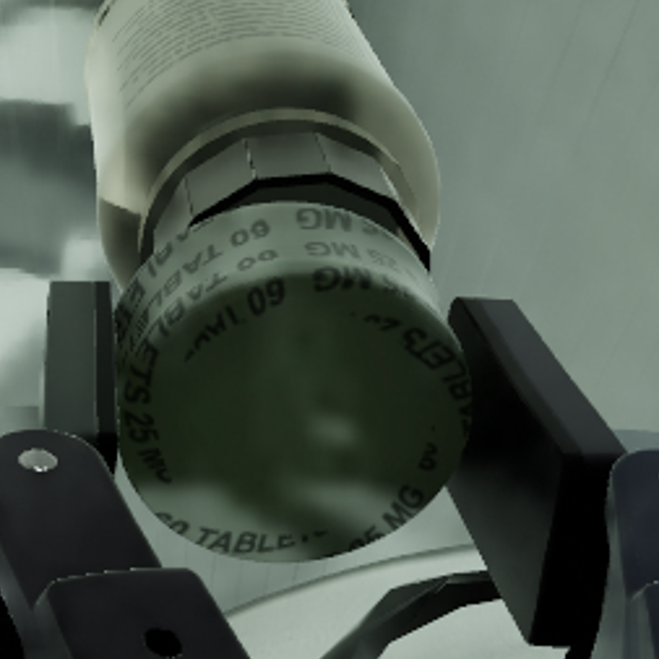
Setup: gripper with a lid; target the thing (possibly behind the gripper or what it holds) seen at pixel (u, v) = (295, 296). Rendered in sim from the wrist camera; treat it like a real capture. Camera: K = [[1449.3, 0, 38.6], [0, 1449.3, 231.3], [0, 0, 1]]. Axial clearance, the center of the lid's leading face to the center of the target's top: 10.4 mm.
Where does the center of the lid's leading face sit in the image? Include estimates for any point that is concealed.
(275, 353)
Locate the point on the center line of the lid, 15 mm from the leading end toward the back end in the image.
(294, 427)
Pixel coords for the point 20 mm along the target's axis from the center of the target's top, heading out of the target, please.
(325, 385)
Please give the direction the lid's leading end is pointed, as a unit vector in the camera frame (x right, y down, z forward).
[0.00, -0.46, 0.89]
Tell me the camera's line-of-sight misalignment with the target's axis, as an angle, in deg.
31 degrees
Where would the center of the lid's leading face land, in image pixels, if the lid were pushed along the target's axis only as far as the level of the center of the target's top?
(262, 308)
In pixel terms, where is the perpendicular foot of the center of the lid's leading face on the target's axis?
(310, 340)
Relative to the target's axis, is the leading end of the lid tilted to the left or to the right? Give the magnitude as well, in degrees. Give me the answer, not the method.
right, 1 degree
